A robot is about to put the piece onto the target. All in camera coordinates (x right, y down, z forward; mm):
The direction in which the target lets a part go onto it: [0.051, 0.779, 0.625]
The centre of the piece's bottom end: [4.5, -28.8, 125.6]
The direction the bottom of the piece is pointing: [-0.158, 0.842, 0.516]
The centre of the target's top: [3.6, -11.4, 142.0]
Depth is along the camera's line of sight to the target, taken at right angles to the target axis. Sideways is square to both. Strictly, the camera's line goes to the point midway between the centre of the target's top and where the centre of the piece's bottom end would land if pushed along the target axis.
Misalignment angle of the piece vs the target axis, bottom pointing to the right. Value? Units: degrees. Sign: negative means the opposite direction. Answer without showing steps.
-12
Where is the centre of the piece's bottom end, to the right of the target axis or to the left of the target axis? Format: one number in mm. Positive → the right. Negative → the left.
2.1
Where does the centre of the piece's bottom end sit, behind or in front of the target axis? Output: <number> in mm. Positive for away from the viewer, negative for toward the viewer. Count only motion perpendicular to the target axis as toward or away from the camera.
-1.9
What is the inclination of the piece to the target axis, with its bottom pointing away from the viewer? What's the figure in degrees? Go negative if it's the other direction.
-7
